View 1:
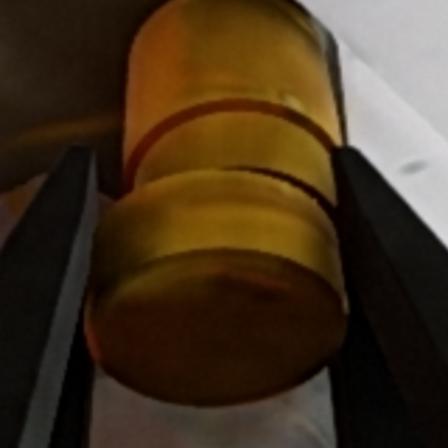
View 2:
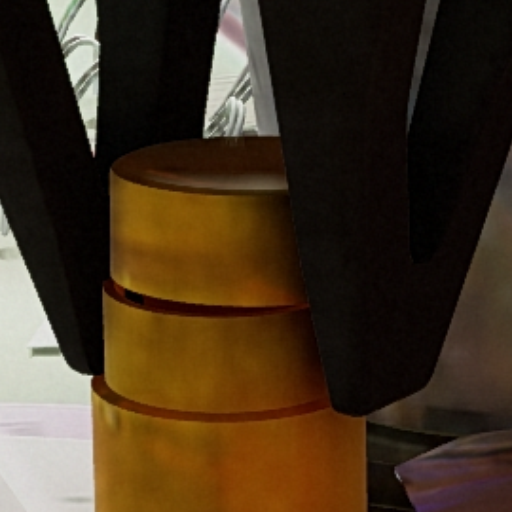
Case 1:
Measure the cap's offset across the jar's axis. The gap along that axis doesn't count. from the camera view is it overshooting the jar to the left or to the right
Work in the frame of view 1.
to the left

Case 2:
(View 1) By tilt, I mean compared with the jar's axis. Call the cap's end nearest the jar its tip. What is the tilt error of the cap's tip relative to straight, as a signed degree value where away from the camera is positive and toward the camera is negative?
-3°

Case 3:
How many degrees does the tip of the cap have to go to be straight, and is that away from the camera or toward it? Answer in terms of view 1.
3°, away from the camera

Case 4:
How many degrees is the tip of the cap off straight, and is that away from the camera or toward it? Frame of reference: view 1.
3°, toward the camera
